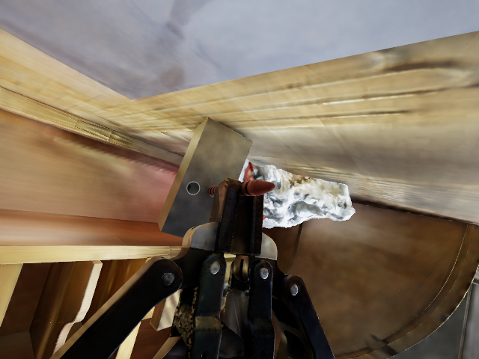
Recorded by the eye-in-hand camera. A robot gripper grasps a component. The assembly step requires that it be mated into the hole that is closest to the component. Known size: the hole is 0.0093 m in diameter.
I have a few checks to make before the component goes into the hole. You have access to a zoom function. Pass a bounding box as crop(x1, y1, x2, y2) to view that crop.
crop(170, 130, 270, 230)
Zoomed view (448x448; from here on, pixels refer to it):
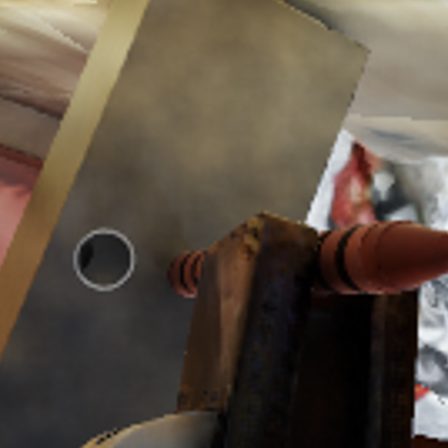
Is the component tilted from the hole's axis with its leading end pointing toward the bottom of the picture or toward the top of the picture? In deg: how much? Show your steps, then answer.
Leading end at x=187, y=274
50 mm back along its center line: x=304, y=264
If it were straight, that would be at x=303, y=301
The difference has a component of 36.0 px toward the top of the picture
At about 7.77 px/mm, that's 36.0 / 7.77 = 4.6 mm
Its rear end leans asin(4.6 / 50) = 5° that way, so its leading end points toward the bottom of the picture
So: Down, 5°
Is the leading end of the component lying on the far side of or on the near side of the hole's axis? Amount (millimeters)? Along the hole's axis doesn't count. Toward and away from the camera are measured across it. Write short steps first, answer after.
Leading end at x=187, y=274, hole at x=104, y=259
Gap along the axis ≈ 1.2 mm
Pushed straight in, it lands at x=185, y=274
Its miss has a component of 82.4 px to the far side
Scale that way ≈ 5.61 px/mm
Offset = 82.4 / 5.61 = 14.7 mm
So: Far side, 14.7 mm
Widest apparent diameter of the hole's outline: 55 px
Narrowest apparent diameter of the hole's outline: 53 px
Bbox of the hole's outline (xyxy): [77, 232, 131, 286]
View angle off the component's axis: 18°
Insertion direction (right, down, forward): [-0.41, -0.02, 0.91]
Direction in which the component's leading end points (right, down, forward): [-0.42, 0.08, 0.90]
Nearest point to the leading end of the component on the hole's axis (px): x=106, y=259
